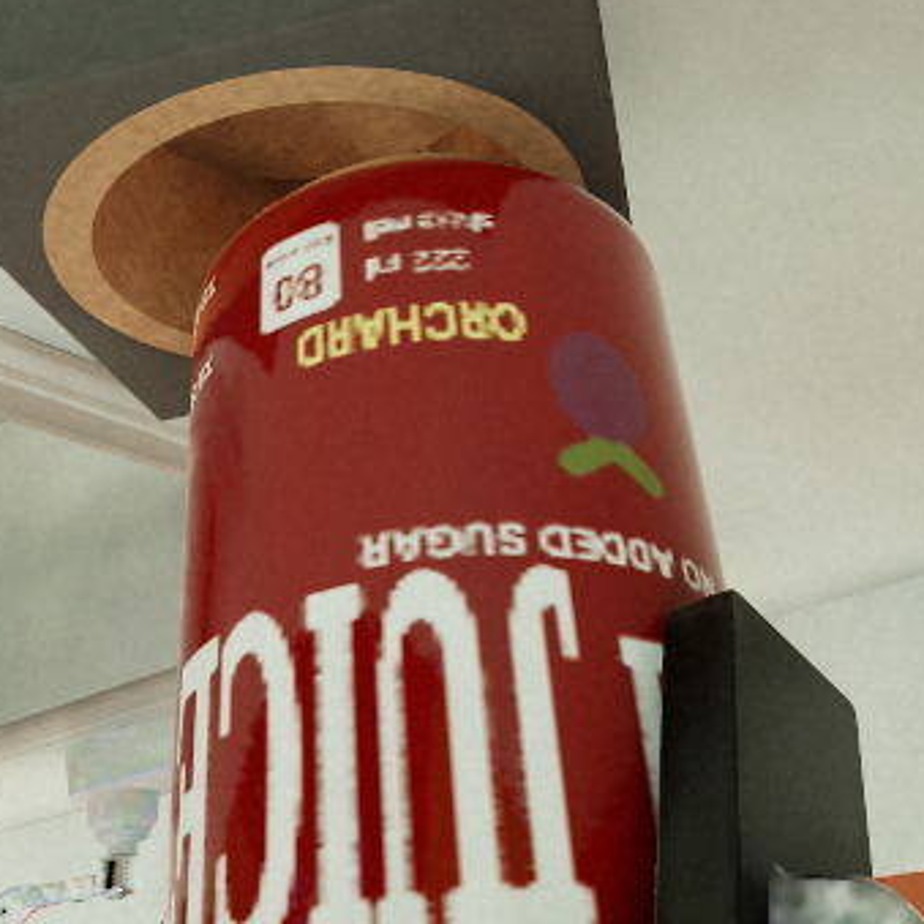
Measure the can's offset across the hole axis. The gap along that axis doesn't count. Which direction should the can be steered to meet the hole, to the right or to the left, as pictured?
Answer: It should be steered to the left.
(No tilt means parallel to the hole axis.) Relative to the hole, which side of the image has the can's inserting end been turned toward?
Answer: Right
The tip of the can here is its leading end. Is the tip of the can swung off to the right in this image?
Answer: Yes.
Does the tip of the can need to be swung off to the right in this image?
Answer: No.
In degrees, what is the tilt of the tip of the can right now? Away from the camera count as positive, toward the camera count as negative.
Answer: +7.6°
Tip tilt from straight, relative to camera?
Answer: 7.6° away from the camera.
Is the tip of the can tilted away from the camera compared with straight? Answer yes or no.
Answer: yes
